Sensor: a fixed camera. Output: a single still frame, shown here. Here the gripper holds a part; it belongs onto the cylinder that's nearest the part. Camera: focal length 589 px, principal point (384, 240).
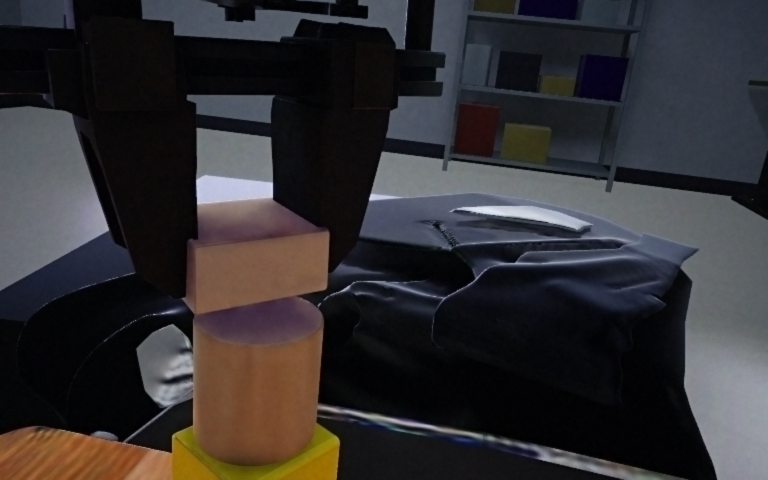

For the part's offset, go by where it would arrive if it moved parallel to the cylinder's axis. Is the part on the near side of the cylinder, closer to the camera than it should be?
No

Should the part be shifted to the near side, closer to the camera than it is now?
Yes

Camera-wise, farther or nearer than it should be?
Farther

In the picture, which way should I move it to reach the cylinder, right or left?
right

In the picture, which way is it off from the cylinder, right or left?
left

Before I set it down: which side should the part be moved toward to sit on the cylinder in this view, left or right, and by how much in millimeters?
Right, 5.0 millimeters
